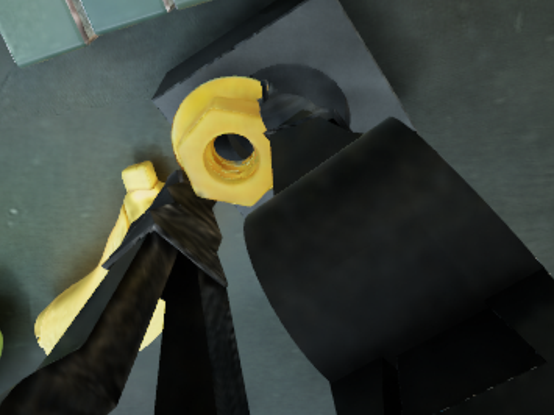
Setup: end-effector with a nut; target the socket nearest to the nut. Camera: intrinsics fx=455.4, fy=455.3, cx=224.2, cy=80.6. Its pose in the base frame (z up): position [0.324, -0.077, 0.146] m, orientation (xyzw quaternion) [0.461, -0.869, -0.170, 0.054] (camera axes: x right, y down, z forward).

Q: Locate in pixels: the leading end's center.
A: (235, 138)
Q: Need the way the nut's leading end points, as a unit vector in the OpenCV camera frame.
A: [0.10, -0.28, 0.95]
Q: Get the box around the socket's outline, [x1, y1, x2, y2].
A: [225, 63, 350, 176]
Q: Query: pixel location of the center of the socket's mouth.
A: (287, 122)
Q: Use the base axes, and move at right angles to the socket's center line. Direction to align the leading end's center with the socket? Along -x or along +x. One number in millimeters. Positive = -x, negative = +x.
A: 9.0
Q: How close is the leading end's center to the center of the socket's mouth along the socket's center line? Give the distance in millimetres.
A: 12.5 mm
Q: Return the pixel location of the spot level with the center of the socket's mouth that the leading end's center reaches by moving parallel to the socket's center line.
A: (237, 118)
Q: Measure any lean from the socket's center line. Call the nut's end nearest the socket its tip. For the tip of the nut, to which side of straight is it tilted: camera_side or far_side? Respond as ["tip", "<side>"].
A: ["tip", "far_side"]
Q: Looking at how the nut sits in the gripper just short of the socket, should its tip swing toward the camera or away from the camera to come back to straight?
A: Its tip should swing 4° toward the camera.
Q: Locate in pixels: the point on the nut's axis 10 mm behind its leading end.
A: (232, 154)
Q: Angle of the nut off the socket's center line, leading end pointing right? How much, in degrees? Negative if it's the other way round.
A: 2
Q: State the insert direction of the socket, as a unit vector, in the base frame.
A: [0.00, 0.00, -1.00]
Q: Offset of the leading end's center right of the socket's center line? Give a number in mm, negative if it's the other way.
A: -14.5
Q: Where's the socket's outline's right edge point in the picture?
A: (350, 120)
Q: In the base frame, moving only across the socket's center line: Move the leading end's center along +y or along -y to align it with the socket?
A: -y
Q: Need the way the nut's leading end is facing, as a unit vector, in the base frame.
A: [-0.08, 0.00, -1.00]
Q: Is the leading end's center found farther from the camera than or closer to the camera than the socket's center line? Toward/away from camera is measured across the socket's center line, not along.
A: Closer
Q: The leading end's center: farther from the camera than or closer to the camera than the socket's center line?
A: Closer
